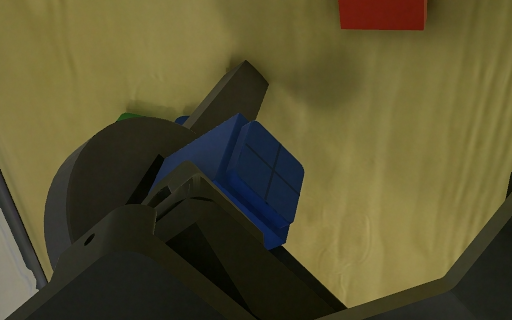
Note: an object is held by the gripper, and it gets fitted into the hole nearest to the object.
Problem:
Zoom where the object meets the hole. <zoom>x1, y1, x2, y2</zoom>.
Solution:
<zoom>70, 20, 370, 320</zoom>
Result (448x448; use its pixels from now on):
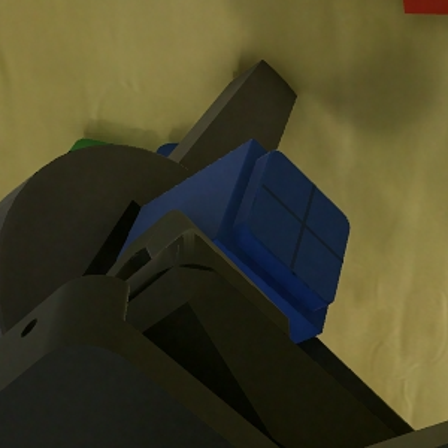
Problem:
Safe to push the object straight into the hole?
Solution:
Not yet. Swing the object's back end 5 degrees to the near side, pivoting on its leading end. Twist it 4 degrees clockwise, as seen from its back end. Then guide it straight in.
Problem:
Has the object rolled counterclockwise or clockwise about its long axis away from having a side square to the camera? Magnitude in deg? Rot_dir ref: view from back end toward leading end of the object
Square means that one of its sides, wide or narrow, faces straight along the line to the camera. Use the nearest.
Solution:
counterclockwise, 31 degrees
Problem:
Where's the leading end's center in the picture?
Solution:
(168, 294)
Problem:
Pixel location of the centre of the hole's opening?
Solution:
(155, 300)
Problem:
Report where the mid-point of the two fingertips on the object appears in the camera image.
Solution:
(211, 278)
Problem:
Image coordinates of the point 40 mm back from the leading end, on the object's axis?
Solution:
(292, 230)
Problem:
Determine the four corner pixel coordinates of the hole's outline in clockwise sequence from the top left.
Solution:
(132, 199), (235, 293), (180, 407), (61, 308)
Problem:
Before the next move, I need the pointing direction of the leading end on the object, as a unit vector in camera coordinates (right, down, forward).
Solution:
[-0.72, 0.39, 0.58]
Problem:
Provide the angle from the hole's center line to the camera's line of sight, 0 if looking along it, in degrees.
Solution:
40 degrees
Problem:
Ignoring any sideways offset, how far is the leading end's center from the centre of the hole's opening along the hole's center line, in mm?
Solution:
5.6 mm
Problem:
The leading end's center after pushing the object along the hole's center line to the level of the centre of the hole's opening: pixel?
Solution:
(155, 301)
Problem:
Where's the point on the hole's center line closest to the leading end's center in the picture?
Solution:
(169, 293)
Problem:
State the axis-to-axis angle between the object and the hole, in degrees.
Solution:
6 degrees
